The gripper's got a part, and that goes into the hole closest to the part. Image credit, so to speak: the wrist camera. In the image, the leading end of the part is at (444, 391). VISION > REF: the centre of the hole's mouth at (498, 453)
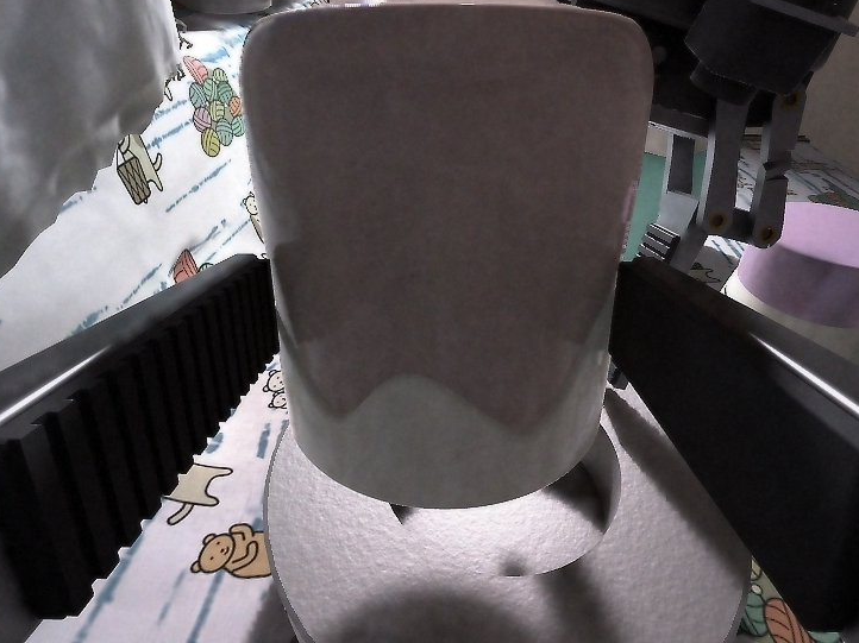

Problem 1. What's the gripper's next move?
Swing the part's upper end 11.3° towards the camera, pivoting on its bottom. Move the part 18.6 mm right and 20.6 mm away from the camera. Then guide it straight in.
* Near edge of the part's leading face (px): (424, 511)
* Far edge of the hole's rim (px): (499, 371)
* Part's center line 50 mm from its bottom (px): (445, 219)
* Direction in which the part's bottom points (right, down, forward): [0.00, 0.91, 0.42]
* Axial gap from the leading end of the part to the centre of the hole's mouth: 53.3 mm
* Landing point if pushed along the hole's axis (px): (444, 498)
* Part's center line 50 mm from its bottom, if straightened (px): (444, 235)
